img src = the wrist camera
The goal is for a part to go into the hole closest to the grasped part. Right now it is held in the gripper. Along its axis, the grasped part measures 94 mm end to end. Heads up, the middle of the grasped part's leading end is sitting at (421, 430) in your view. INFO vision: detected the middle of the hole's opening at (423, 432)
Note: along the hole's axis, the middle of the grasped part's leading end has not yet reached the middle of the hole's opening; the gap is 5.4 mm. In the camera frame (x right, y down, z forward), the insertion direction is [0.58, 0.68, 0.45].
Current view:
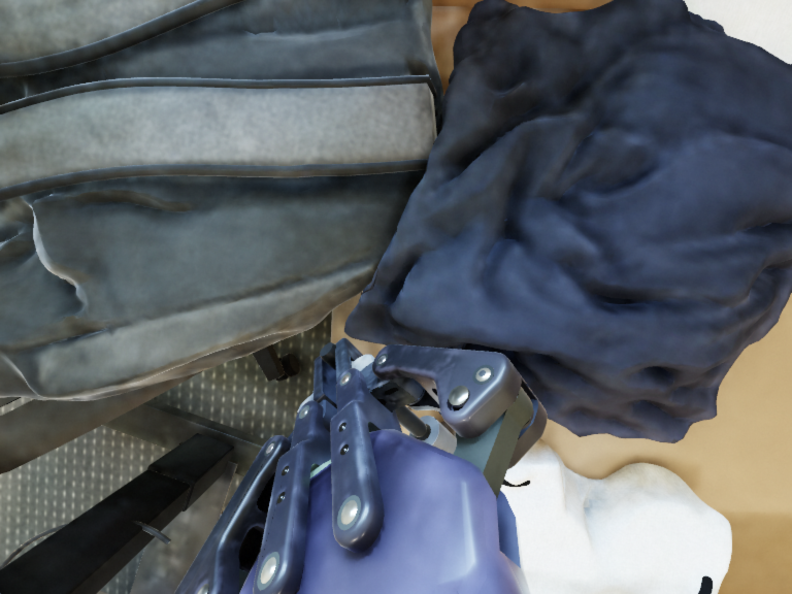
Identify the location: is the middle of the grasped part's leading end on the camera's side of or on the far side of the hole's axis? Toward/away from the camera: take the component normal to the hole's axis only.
Camera's side
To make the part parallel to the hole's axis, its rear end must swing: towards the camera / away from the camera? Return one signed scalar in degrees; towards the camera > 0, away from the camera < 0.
-1
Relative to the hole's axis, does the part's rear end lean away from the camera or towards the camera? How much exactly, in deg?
1 degree towards
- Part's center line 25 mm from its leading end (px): (400, 412)
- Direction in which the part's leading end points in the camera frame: [0.58, 0.67, 0.47]
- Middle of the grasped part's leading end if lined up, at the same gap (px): (419, 428)
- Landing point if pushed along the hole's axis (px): (425, 434)
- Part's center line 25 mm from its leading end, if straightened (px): (400, 412)
